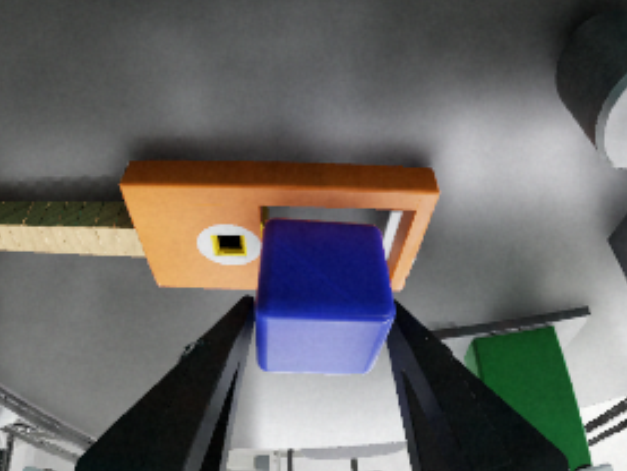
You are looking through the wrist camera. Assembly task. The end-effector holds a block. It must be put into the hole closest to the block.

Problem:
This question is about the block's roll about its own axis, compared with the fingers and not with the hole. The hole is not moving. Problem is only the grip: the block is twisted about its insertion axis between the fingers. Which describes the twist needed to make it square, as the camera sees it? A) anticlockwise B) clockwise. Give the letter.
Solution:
A
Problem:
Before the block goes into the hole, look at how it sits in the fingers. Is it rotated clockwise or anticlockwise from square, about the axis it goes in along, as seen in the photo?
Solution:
It's rotated clockwise from square.
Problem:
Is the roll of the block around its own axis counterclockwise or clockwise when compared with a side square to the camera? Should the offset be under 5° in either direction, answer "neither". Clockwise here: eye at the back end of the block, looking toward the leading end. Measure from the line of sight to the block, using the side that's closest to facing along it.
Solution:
Clockwise
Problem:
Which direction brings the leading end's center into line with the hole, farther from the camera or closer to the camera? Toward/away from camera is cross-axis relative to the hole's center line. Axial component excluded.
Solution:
Farther
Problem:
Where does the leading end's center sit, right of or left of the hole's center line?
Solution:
Left
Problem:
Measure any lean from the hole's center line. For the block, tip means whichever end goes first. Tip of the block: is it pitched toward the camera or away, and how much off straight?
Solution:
Away, 6°
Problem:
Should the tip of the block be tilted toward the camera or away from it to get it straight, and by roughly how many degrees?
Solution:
Toward the camera, 6°
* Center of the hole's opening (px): [333, 248]
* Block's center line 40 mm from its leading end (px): [321, 348]
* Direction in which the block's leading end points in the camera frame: [-0.05, -0.68, 0.73]
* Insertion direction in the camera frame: [-0.05, -0.76, 0.65]
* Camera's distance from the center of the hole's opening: 16.4 cm
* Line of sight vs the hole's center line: 52°
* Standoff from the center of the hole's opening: 5.0 mm
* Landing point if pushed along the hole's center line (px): [317, 244]
